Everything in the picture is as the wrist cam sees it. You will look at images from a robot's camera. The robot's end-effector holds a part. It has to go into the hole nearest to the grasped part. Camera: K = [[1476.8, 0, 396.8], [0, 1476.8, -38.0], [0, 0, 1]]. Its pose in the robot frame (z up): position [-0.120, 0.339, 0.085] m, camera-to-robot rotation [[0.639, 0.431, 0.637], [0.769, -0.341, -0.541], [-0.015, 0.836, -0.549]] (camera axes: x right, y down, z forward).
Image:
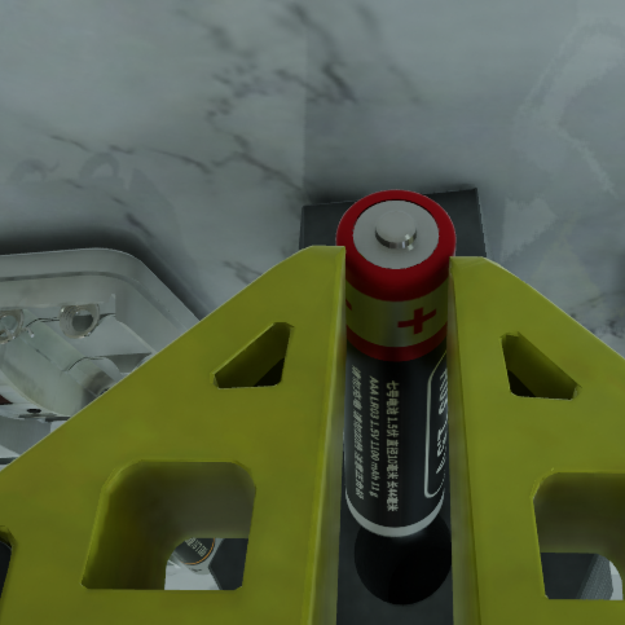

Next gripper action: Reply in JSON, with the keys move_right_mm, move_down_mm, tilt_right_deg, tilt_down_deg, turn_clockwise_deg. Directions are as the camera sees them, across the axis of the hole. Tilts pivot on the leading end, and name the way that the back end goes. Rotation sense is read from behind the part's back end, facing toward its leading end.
{"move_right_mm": -3.1, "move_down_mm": -0.2, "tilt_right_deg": -8, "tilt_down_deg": 15, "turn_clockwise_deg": 0}
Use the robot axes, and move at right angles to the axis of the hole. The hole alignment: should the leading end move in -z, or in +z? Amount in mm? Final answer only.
0 mm
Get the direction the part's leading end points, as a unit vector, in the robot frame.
[0.74, -0.62, 0.26]
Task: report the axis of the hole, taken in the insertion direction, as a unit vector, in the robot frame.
[0.85, -0.52, 0.00]
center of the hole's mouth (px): (403, 551)
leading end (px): (394, 494)
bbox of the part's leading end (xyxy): [345, 450, 443, 541]
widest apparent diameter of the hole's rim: 106 px
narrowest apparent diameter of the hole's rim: 98 px
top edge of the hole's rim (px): (403, 499)
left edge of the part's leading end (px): (345, 492)
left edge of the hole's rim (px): (353, 552)
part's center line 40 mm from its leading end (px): (395, 258)
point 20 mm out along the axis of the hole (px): (376, 511)
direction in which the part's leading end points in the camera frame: [0.00, 0.75, 0.66]
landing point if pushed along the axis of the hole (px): (429, 552)
